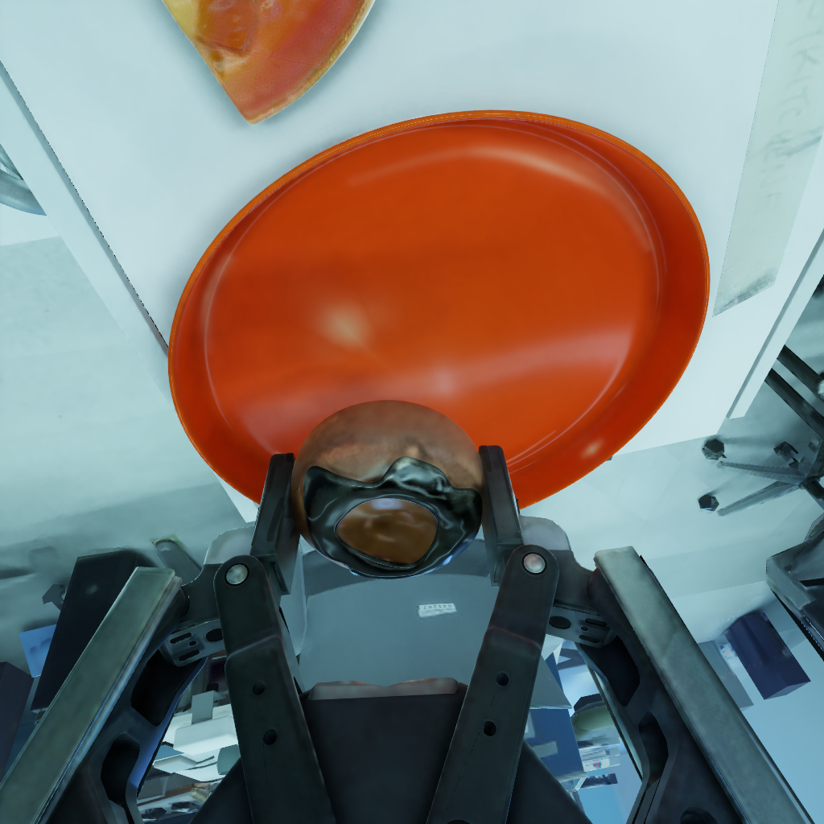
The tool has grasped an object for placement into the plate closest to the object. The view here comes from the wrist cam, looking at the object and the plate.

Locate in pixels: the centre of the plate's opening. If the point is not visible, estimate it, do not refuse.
[450, 396]
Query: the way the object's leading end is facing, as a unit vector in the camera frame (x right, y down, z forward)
[-0.03, -0.60, 0.80]
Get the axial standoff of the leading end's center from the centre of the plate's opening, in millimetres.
23
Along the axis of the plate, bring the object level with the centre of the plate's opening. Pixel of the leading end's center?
[380, 419]
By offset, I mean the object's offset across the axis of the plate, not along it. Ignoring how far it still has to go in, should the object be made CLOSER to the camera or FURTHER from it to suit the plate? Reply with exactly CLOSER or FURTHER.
CLOSER
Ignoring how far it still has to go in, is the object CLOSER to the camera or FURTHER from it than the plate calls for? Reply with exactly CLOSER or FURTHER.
FURTHER
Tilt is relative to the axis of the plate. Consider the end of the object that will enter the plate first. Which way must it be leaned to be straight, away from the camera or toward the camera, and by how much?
Toward the camera, 10°
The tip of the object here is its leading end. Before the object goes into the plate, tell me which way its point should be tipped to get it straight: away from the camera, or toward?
Toward
